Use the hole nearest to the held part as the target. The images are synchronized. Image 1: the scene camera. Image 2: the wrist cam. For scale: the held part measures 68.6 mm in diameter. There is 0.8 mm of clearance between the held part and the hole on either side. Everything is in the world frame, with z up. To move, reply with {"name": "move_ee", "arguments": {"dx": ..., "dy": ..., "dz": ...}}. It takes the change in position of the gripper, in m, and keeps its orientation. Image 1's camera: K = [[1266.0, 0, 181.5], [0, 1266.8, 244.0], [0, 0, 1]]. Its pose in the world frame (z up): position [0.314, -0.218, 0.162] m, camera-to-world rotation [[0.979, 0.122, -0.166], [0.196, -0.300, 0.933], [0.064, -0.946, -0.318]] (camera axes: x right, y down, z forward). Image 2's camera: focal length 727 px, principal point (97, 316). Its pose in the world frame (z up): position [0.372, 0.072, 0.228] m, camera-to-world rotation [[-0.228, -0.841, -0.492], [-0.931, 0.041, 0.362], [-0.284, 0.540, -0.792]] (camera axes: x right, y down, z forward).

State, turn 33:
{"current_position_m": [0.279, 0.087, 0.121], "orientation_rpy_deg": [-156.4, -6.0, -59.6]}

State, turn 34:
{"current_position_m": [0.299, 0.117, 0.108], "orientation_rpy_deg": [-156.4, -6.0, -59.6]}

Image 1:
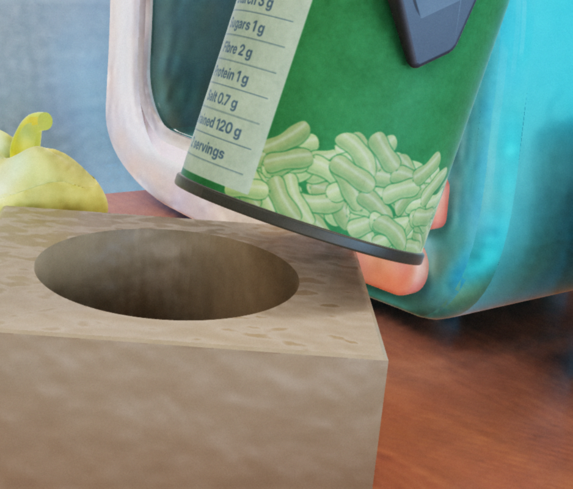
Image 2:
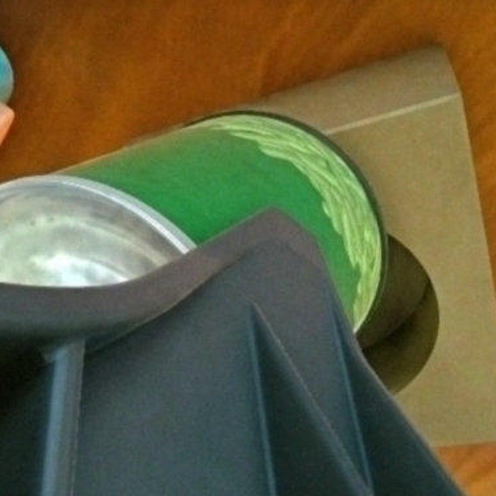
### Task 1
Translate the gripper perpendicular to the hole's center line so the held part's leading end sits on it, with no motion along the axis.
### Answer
{"name": "move_ee", "arguments": {"dx": -0.032, "dy": -0.011, "dz": 0.000}}

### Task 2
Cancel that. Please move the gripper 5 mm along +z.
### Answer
{"name": "move_ee", "arguments": {"dx": 0.000, "dy": 0.000, "dz": 0.005}}

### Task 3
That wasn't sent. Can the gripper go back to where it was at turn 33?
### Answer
{"name": "move_ee", "arguments": {"dx": -0.020, "dy": -0.030, "dz": 0.013}}
